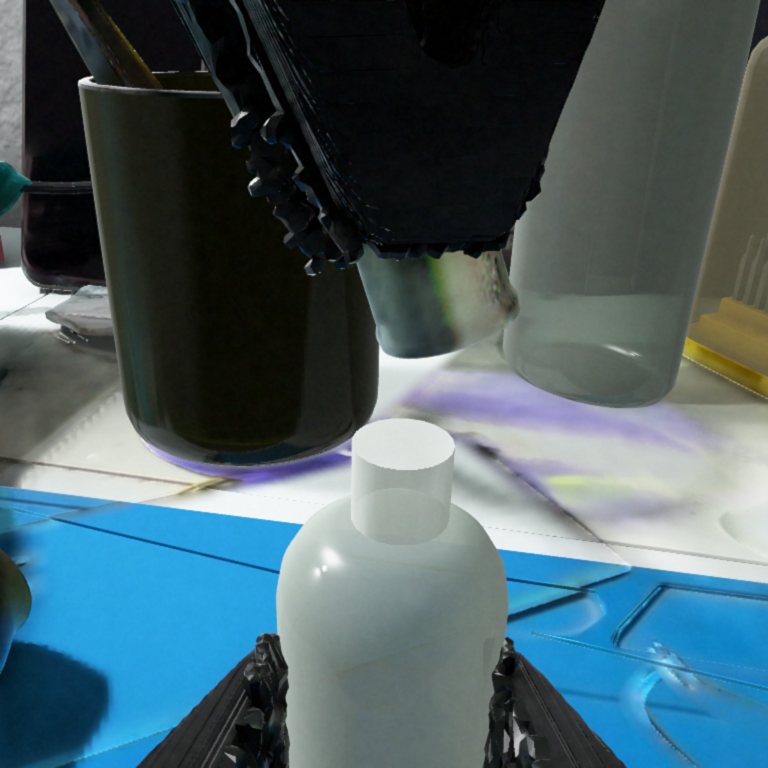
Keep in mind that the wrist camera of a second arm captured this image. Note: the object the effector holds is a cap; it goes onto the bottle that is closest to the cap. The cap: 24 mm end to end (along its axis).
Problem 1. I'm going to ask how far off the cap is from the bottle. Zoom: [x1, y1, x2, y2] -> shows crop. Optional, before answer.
[250, 220, 590, 560]
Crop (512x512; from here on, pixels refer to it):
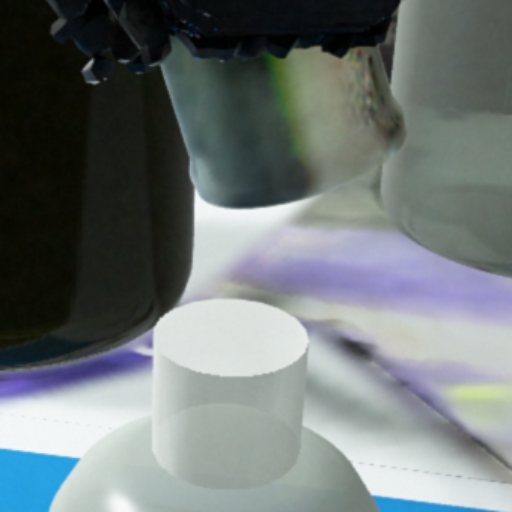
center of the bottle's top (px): [230, 335]
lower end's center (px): [300, 158]
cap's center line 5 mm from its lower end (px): [279, 90]
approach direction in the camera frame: [-0.02, 0.90, 0.43]
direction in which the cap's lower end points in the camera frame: [0.30, 0.87, 0.38]
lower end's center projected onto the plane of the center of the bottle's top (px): [289, 314]
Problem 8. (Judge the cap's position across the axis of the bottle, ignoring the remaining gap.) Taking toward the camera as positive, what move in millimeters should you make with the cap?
3.5 mm
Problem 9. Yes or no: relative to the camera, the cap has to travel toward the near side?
Yes
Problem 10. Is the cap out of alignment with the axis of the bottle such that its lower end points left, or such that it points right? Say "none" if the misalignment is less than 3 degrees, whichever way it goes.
right
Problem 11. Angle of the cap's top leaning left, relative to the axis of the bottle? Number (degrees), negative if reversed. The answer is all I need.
19
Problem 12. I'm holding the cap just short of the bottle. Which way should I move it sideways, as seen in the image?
Left.
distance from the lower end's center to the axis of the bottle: 5.4 mm
